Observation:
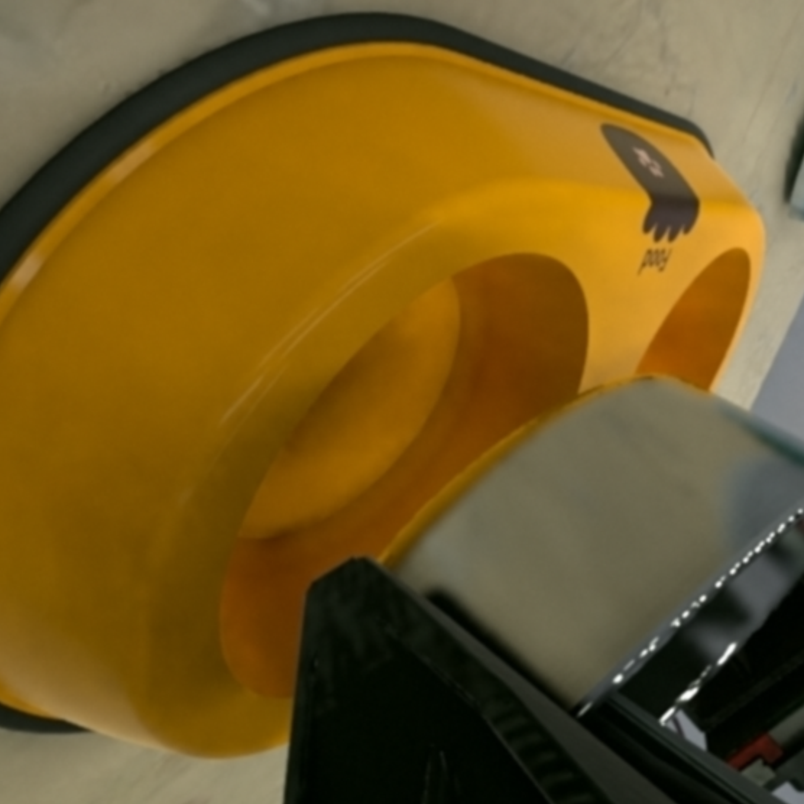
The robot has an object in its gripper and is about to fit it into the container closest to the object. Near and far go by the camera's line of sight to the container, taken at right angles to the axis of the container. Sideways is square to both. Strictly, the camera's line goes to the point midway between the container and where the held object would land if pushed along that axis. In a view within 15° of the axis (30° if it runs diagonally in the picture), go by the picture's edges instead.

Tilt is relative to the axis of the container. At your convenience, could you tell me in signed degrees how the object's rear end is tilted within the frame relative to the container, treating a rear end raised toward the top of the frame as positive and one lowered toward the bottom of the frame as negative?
-14°
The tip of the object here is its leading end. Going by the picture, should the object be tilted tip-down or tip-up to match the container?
tip-down
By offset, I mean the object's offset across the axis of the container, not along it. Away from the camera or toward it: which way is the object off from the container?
toward
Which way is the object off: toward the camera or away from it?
Toward the camera, 10.9 mm.
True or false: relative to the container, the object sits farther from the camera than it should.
False
